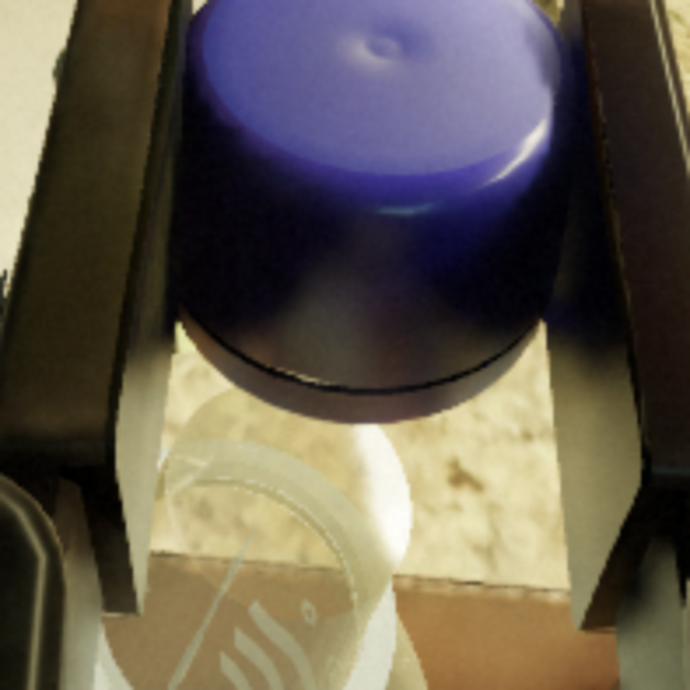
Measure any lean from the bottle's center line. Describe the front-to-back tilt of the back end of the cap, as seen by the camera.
Leaning toward the camera

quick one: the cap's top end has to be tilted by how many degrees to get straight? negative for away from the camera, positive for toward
-5.4°

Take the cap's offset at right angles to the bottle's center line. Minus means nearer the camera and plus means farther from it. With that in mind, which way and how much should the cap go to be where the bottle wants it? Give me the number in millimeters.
+1 mm

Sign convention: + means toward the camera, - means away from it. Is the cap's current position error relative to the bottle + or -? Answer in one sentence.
The error is +.

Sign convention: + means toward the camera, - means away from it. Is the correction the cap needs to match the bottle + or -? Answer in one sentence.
The correction is -.

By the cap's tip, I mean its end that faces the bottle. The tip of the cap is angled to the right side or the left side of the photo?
It is angled to the right side.

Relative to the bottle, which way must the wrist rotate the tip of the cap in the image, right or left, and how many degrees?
Left, 13.3 degrees

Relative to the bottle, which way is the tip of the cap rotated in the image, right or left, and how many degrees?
Right, 13.3 degrees

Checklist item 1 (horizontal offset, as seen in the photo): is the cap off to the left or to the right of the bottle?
Left

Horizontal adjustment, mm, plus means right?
3 mm

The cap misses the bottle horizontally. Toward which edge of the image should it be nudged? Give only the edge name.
right
